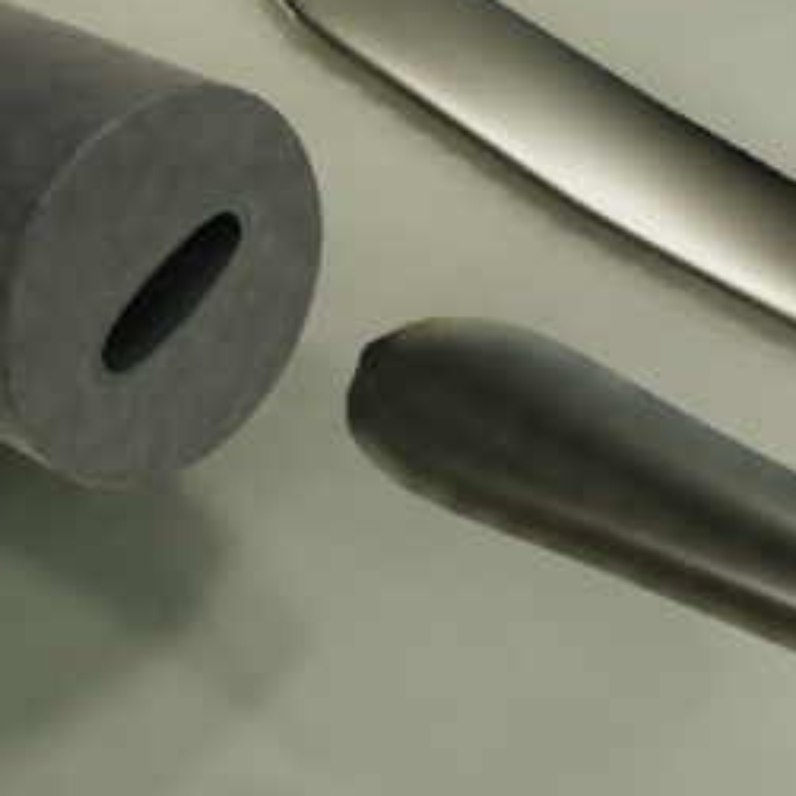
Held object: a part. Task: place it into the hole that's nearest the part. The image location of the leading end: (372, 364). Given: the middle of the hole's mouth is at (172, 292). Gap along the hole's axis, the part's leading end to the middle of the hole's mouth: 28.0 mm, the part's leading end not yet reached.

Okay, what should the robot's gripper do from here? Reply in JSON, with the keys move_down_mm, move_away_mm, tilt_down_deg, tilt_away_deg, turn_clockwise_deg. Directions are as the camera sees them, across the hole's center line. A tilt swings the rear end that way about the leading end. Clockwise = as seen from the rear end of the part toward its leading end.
{"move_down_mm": 1.8, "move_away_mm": 4.3, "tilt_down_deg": 0, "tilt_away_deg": 1, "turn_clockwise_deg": 0}
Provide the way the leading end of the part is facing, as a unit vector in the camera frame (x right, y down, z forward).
[-0.61, -0.33, 0.72]
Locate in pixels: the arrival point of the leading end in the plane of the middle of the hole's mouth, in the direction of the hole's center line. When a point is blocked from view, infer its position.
(151, 261)
